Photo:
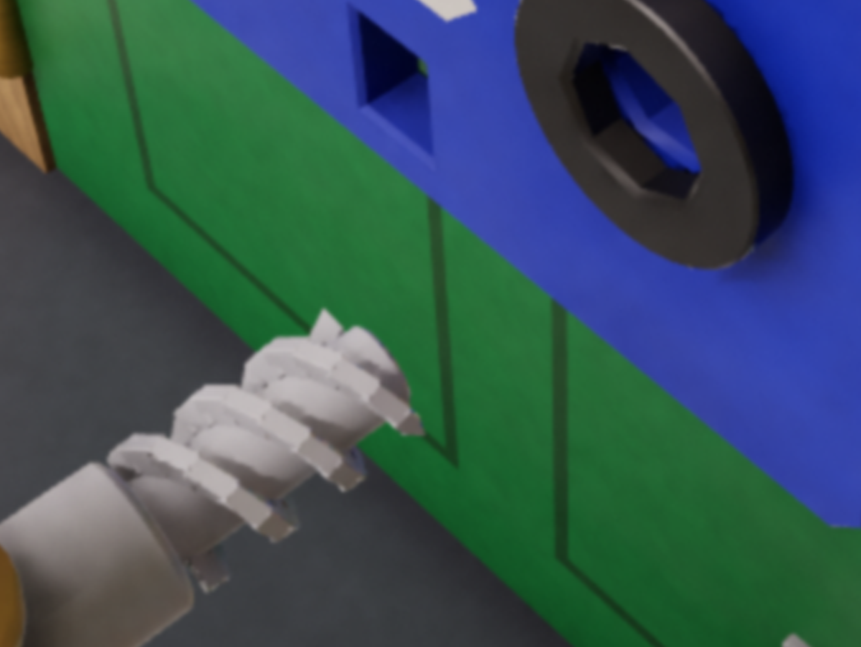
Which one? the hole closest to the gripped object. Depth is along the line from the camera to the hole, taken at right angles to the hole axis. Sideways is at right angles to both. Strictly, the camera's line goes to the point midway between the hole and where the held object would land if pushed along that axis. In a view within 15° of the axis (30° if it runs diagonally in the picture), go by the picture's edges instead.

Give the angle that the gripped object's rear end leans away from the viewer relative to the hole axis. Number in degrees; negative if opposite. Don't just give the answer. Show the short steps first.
Leading end at [384, 364]
20 mm back along its center line: [103, 562]
If it were straight, that would be at [110, 564]
The difference has a component of 6.9 px away from the viewer
At about 3.78 px/mm, that's 6.9 / 3.78 = 1.8 mm
Its rear end leans asin(1.8 / 20) = 5° that way, so its leading end points toward the viewer
Answer: 5

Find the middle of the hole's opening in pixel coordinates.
[629, 125]

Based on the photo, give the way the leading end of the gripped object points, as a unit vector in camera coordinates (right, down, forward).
[0.72, -0.49, 0.48]

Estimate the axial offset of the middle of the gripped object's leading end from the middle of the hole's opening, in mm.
24.2 mm

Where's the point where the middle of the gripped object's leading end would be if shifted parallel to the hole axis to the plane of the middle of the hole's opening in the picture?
[658, 163]
